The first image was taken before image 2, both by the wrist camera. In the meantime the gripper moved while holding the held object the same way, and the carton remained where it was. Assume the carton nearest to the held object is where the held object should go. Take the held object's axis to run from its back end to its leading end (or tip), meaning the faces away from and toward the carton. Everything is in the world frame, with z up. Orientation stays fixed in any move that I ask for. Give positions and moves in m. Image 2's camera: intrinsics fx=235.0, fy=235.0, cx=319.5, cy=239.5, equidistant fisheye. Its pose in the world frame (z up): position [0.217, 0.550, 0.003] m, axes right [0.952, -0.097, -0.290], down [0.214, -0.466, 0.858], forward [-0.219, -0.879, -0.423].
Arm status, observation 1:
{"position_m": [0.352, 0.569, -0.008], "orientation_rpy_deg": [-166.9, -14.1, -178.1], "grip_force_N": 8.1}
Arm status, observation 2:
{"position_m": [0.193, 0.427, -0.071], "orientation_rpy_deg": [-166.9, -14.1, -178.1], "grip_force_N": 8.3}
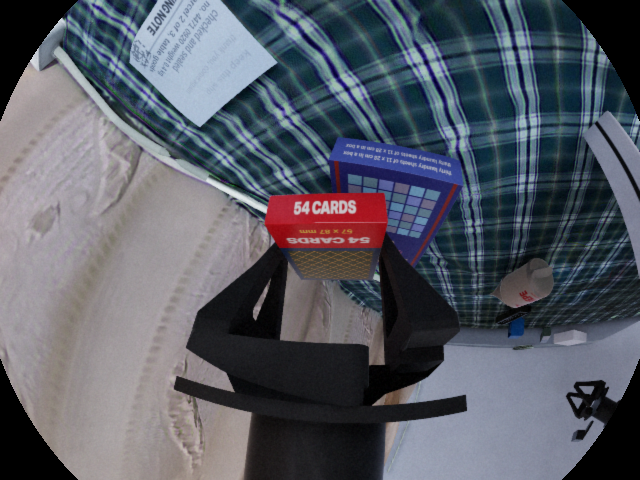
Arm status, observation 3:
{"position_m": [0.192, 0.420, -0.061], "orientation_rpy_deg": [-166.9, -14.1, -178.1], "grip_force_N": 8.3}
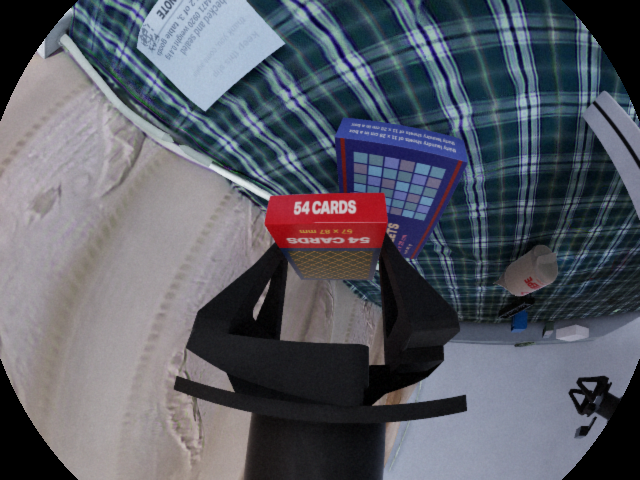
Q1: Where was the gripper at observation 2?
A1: [0.193, 0.427, -0.071]

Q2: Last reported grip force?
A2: 8.3 N
